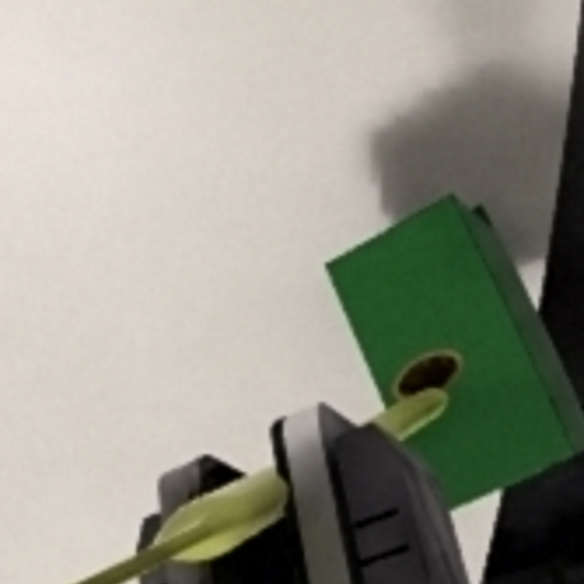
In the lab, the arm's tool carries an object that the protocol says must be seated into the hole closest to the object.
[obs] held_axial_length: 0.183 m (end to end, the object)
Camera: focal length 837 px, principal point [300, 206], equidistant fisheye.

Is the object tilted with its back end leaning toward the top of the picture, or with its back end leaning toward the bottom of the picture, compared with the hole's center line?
down

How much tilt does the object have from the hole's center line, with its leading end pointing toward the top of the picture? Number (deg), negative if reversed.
7

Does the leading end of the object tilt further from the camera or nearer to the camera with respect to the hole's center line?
further

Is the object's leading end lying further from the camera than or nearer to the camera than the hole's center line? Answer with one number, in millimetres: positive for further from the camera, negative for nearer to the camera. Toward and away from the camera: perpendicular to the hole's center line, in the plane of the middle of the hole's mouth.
-5.5

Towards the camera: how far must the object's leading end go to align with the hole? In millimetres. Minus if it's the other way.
-5.5
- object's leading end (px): [426, 405]
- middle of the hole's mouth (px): [427, 376]
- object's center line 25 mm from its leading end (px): [396, 423]
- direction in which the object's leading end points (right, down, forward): [0.37, 0.09, 0.92]
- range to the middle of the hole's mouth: 20.5 cm
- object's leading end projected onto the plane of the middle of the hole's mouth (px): [448, 404]
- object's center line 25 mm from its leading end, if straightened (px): [389, 406]
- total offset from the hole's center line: 8.7 mm
